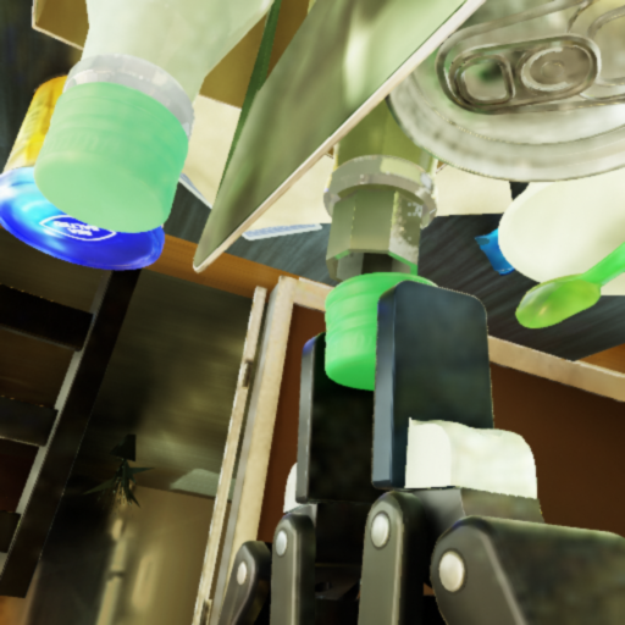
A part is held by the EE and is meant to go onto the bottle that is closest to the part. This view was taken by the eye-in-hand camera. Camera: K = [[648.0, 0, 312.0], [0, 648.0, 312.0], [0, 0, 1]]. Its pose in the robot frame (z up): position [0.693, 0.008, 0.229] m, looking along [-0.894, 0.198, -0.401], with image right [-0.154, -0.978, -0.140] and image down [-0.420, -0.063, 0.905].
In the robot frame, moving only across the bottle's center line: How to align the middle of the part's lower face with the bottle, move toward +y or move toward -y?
+y
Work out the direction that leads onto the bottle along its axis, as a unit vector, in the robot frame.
[0.00, 0.00, -1.00]
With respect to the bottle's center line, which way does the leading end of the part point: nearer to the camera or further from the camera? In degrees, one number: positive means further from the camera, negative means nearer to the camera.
-3
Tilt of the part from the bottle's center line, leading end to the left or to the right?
left
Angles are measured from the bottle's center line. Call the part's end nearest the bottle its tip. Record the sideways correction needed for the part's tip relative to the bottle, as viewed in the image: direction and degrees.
Right, 6°
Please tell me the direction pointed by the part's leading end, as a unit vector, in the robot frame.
[0.06, 0.11, -0.99]
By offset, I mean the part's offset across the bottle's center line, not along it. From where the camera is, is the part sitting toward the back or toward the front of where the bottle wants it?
back
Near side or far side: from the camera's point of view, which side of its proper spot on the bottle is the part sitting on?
Far side
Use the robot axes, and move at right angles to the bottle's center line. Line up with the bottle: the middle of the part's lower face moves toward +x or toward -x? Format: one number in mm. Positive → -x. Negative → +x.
-2.8
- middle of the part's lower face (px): x=385, y=294
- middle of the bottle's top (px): x=371, y=272
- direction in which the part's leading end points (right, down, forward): [0.03, -0.93, 0.37]
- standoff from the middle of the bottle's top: 3.8 mm
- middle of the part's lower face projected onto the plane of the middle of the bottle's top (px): x=387, y=278
